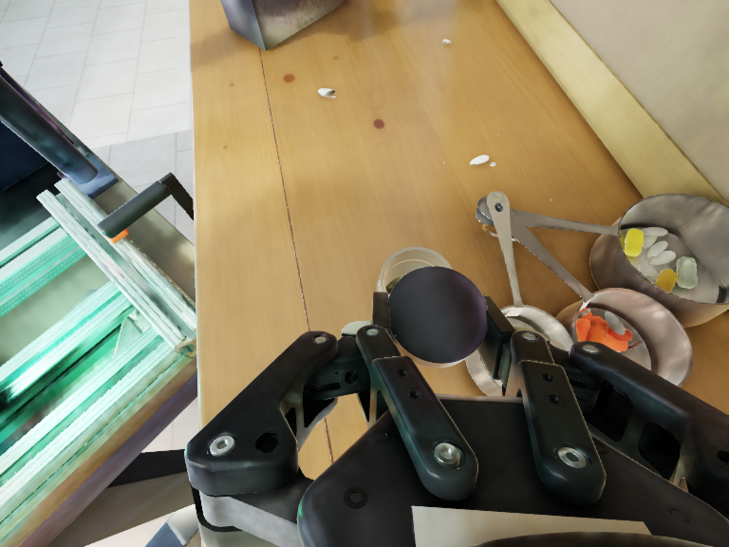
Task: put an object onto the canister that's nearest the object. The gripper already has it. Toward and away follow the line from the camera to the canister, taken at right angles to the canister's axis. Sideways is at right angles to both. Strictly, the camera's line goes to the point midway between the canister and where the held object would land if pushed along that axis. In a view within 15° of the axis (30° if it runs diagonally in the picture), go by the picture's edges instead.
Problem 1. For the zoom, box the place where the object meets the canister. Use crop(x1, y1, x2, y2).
crop(320, 210, 610, 500)
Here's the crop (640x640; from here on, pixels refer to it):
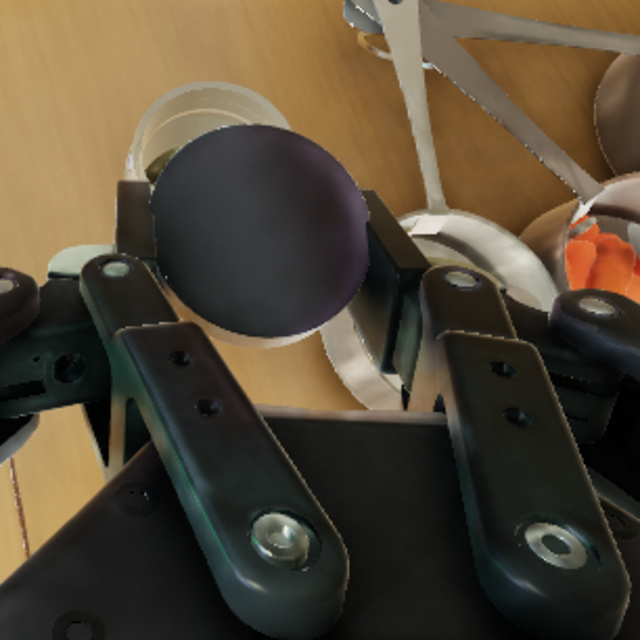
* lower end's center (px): (249, 241)
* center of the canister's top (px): (214, 152)
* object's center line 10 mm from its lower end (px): (257, 226)
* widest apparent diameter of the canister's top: 167 px
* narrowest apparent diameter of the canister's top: 146 px
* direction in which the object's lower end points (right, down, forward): [0.01, 0.42, 0.91]
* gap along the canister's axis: 7 mm
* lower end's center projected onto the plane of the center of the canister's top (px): (244, 251)
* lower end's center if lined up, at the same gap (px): (218, 138)
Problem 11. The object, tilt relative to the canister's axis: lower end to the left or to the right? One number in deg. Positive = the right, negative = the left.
-2
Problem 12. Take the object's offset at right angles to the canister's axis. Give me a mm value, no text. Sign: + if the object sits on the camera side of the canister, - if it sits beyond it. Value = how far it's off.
21
